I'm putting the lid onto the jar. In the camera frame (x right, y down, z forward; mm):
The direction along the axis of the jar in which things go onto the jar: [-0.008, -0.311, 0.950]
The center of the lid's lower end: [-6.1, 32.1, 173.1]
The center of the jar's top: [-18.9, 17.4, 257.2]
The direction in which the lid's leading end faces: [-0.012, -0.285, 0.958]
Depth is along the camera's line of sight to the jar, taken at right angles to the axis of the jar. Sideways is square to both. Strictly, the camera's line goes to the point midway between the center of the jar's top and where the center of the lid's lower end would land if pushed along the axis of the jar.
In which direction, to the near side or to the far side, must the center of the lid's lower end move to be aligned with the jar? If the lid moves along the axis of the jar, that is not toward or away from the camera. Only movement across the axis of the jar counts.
Far side

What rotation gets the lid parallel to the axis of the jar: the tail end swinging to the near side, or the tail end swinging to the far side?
Far side

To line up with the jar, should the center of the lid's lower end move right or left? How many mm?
11 mm left
